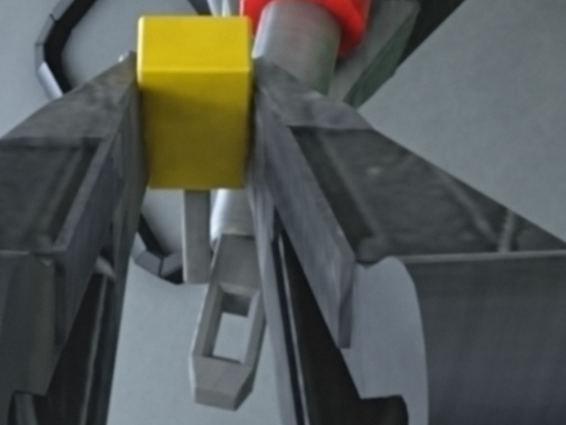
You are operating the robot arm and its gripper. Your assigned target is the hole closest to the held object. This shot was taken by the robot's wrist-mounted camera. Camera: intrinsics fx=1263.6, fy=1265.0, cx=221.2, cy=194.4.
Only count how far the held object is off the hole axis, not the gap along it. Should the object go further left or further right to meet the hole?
right
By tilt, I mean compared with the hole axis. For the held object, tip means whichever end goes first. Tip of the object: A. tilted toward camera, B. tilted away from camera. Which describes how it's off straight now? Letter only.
A
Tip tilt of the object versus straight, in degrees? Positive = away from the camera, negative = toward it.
-5°
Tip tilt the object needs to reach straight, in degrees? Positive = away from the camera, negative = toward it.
+5°
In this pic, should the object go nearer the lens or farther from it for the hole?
Nearer
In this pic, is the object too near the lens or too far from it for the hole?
Too far
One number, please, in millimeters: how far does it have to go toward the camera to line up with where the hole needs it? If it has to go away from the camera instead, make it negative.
+6 mm
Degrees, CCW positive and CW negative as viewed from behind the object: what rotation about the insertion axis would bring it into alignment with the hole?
-13°
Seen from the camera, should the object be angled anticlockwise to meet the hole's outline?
No
